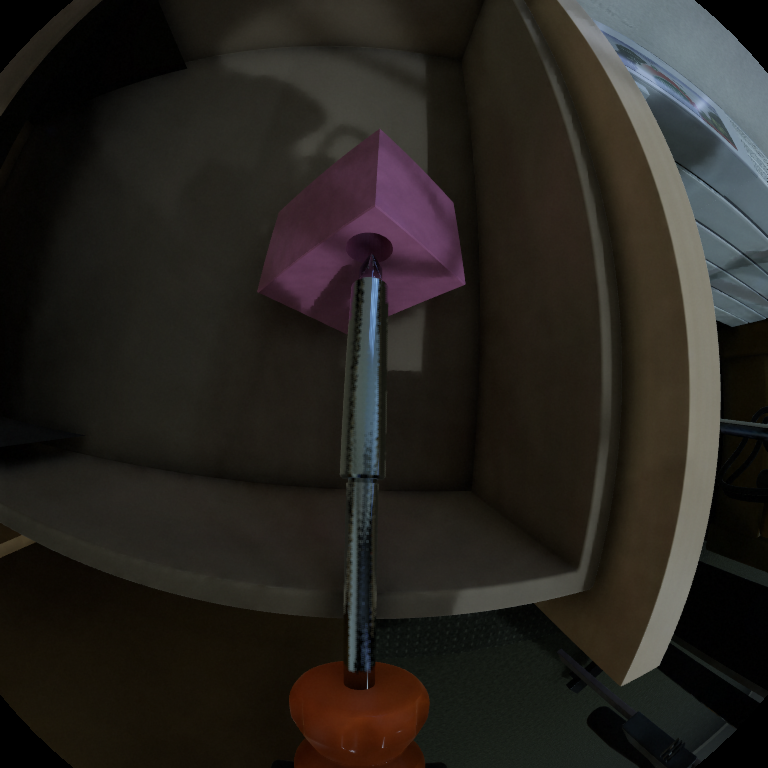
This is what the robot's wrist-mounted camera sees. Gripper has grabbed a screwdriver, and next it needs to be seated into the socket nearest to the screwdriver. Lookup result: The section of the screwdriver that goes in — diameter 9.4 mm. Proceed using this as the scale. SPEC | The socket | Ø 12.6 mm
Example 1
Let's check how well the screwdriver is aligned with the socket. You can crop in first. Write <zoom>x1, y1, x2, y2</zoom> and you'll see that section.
<zoom>280, 220, 440, 380</zoom>
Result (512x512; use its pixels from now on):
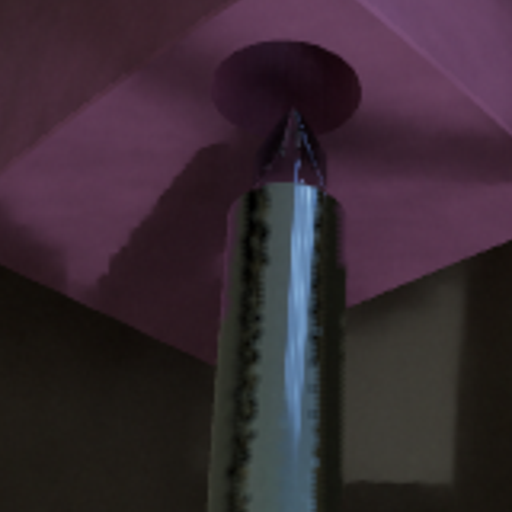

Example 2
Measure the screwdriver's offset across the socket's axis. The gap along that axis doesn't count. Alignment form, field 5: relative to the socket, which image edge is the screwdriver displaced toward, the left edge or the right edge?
Right edge

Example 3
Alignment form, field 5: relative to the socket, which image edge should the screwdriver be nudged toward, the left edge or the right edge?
Left edge

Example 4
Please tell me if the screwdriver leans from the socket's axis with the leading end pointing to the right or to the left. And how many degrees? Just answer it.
0 degrees

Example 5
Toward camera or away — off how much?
2.1 mm away from the camera.

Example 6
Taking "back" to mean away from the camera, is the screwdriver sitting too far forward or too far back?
too far back

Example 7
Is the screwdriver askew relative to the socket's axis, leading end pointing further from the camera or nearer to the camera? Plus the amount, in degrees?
Further, 1 degree
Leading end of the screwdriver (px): [293, 111]
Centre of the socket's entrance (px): [285, 92]
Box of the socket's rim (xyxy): [209, 40, 361, 139]
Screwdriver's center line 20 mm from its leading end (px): [283, 309]
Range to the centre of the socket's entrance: 9.3 cm
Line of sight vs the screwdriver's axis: 48 degrees
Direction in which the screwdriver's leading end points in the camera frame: [0.02, -0.94, 0.34]
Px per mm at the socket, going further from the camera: 7.9
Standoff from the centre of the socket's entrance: 0.3 mm
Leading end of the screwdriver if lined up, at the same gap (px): [285, 95]
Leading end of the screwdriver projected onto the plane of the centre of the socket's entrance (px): [293, 108]
